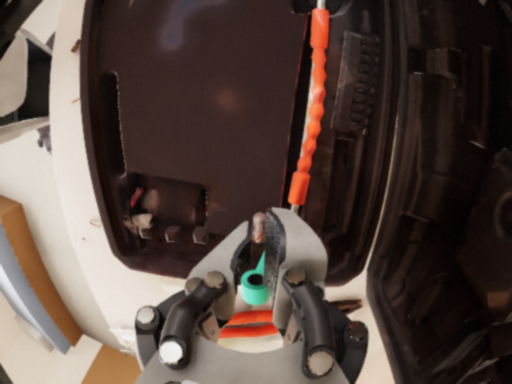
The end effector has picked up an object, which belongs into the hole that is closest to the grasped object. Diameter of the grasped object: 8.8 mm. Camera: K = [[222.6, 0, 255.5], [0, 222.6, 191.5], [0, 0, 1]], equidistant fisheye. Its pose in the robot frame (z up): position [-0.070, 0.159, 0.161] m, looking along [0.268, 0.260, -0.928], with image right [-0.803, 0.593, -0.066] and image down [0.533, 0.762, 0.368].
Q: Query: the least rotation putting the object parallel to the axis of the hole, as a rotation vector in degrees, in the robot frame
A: [16, -12, 1]

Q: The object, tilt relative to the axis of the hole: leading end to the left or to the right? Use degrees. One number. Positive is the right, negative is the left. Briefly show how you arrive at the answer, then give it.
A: Leading end at [259, 238]
20 mm back along its center line: [259, 216]
If it were straight, that would be at [259, 209]
The difference has a component of 0.0 px to the left
At about 1.78 px/mm, that's 0.0 / 1.78 = 0.0 mm
Its back end leans asin(0.0 / 20) = 0° that way
=> 0

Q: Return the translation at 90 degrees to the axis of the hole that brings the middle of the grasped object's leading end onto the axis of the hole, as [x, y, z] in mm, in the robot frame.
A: [1.6, -1.2, 1.7]

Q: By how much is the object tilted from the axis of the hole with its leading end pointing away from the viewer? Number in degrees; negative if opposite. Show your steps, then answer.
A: Leading end at [259, 238]
20 mm back along its center line: [259, 216]
If it were straight, that would be at [259, 209]
The difference has a component of 5.5 px toward the viewer
At about 0.81 px/mm, that's 5.5 / 0.81 = 6.8 mm
Its back end leans asin(6.8 / 20) = 20° that way, so its leading end points away from the viewer
=> 20

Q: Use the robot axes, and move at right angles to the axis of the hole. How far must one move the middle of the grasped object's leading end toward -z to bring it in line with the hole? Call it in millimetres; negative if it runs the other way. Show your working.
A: Move to the right ≈ -2.0 mm, along [-0.80, 0.59, -0.05]
Move away from the viewer ≈ -1.6 mm, along [0.04, -0.03, -1.00]
z: -2.0 × -0.05 + -1.6 × -1.0 = 1.7 mm
=> -1.7
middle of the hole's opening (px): [256, 279]
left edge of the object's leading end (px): [252, 238]
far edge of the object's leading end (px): [259, 232]
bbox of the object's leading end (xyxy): [252, 232, 266, 244]
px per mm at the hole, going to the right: 1.4
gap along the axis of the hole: 33.6 mm
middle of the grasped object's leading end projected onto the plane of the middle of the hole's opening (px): [258, 277]
